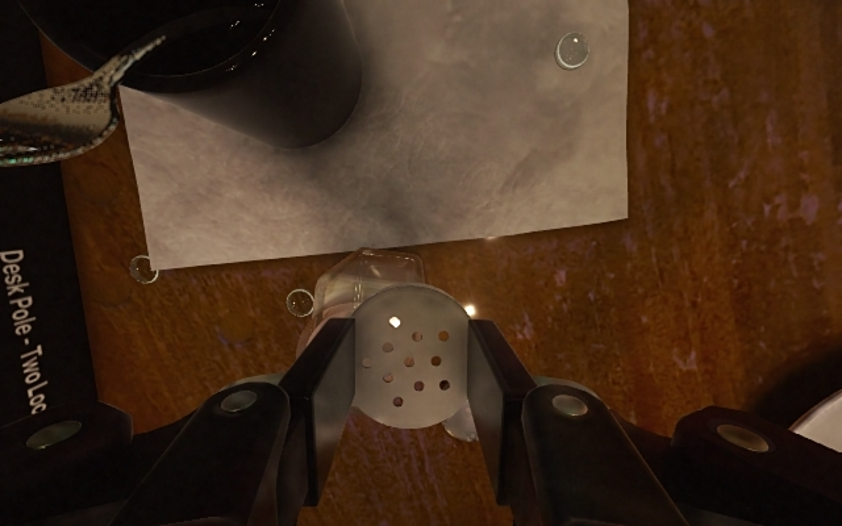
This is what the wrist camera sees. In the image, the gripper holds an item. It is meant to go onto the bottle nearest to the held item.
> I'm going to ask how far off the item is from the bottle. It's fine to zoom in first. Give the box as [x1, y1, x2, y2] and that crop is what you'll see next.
[180, 86, 620, 526]
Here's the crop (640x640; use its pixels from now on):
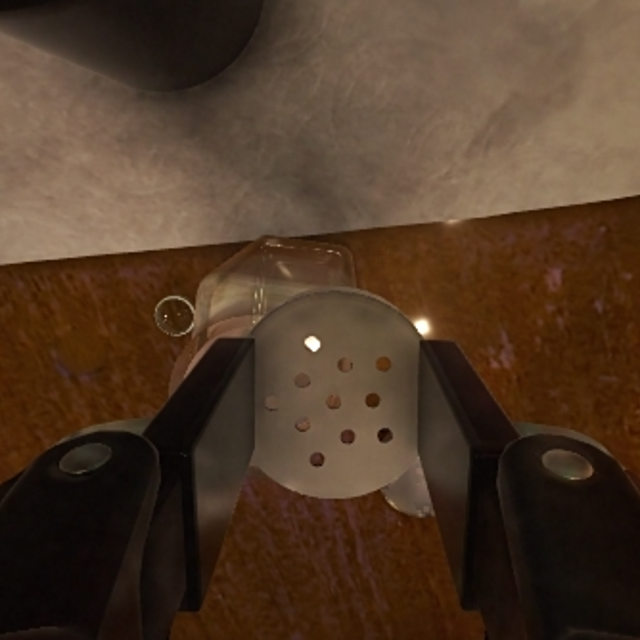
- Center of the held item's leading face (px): (335, 382)
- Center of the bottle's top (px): (256, 399)
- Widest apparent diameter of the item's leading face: 195 px
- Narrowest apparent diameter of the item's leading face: 190 px
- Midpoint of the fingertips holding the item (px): (335, 383)
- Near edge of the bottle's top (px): (273, 316)
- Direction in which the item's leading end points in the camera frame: [-0.02, -0.05, 1.00]
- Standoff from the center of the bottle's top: 2.9 mm
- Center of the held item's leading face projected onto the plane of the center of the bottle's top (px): (335, 377)
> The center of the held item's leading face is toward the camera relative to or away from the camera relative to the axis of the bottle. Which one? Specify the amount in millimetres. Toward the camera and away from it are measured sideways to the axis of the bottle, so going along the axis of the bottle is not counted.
Toward, 8.5 mm
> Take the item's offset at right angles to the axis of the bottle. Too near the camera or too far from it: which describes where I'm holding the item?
Too near the camera.
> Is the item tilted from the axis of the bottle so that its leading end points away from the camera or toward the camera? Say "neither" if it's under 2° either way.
Away
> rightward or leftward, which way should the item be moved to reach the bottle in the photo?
leftward
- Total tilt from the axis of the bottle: 7°
